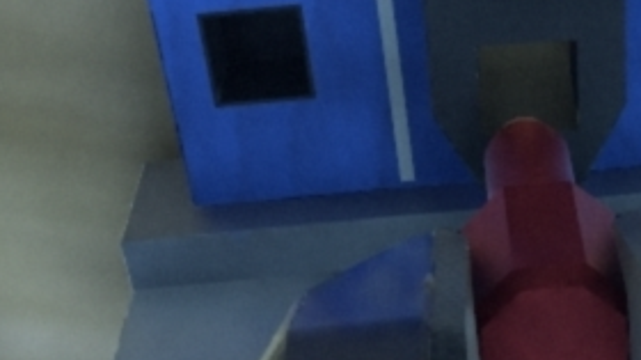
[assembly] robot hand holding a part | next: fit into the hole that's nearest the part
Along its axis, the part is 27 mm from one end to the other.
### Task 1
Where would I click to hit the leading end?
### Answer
(523, 139)
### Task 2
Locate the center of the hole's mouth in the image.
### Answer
(528, 88)
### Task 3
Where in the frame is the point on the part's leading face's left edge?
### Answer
(490, 143)
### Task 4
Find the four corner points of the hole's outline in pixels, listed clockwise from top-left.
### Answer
(475, 46), (577, 39), (579, 129), (481, 136)
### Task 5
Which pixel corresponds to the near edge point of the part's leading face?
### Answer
(520, 110)
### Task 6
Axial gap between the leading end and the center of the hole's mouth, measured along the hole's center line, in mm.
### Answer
1.2 mm
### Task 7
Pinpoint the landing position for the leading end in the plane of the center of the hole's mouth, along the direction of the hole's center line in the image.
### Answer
(523, 132)
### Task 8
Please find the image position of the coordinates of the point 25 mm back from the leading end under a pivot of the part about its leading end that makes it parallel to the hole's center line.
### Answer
(542, 332)
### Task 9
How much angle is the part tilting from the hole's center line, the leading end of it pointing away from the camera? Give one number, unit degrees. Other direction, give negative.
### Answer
0
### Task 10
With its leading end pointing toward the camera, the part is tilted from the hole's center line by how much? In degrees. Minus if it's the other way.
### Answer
0
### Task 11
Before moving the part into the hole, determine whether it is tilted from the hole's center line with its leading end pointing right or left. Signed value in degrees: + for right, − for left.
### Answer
-1
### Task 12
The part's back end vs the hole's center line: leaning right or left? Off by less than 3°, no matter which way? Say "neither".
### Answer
neither
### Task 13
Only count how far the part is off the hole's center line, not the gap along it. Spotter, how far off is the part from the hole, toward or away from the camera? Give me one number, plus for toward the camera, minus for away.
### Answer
-3.7 mm
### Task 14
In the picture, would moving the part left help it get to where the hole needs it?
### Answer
No
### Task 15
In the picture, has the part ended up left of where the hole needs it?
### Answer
Yes
